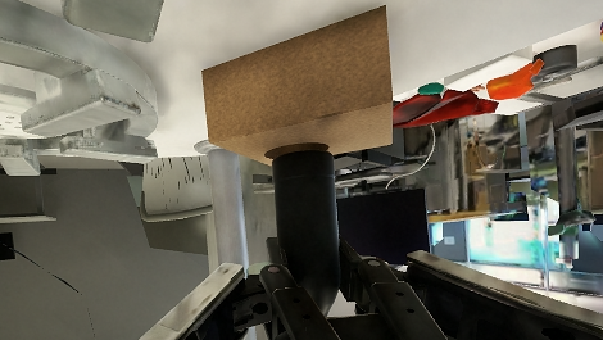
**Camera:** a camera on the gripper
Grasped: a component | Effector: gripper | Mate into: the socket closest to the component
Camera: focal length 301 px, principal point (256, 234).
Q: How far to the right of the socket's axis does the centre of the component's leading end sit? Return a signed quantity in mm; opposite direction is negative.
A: 2.7
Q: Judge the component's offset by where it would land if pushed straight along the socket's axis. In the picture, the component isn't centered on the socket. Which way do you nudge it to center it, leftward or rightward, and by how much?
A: Leftward, 2.7 mm
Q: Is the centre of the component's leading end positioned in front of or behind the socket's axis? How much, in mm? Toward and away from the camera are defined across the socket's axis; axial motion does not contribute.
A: Unclear from this view: probably between 10.0 mm in front and 3.0 mm behind. I'd look again from closer, or from another side.
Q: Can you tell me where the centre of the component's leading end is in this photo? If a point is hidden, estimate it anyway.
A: (301, 157)
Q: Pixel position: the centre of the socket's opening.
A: (296, 151)
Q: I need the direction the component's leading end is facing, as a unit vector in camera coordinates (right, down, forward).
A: [-0.07, -1.00, -0.02]
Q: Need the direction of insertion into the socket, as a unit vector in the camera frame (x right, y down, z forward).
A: [-0.09, -0.99, -0.04]
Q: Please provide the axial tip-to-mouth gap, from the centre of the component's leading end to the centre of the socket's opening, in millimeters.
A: 3.8
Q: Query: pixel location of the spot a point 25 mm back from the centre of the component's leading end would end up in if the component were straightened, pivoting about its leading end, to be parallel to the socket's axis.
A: (306, 205)
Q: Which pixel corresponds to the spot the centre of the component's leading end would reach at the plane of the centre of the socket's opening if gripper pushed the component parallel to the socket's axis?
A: (301, 149)
